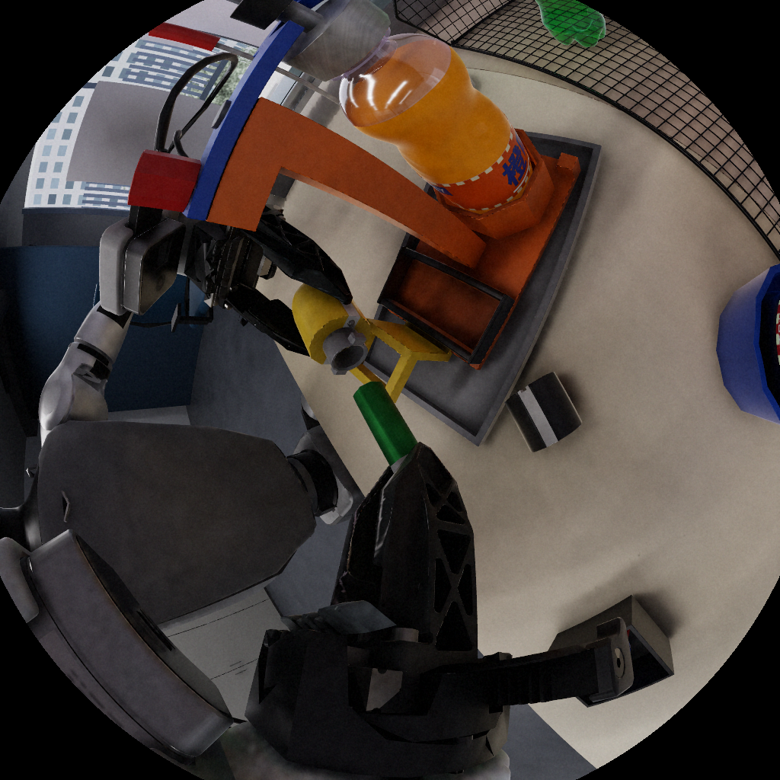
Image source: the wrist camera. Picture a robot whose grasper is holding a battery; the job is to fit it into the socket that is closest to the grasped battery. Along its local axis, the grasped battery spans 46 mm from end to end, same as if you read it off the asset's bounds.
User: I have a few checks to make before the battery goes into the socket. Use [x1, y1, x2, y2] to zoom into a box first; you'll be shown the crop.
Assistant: [260, 330, 450, 520]
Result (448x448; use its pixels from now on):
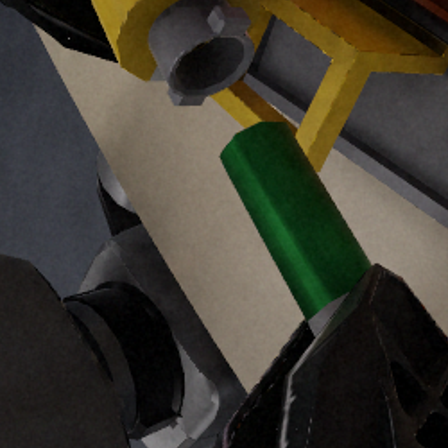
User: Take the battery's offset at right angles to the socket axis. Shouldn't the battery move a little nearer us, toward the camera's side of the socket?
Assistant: No
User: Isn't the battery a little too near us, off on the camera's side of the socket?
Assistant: Yes
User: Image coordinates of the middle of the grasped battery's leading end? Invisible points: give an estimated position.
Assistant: (253, 143)
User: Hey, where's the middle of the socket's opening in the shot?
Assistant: (212, 67)
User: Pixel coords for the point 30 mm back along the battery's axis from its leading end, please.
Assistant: (328, 276)
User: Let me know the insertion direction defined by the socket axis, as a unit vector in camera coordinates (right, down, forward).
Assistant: [-0.47, -0.76, 0.44]
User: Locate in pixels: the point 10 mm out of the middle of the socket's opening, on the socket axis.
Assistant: (231, 102)
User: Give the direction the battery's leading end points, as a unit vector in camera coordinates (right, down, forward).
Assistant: [-0.46, -0.76, 0.45]
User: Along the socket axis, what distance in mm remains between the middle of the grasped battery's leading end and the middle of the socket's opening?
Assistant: 22 mm
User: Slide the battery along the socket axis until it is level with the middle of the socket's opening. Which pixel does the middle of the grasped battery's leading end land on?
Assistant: (206, 60)
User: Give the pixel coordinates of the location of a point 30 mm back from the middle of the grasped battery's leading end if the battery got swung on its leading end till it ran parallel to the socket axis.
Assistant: (329, 276)
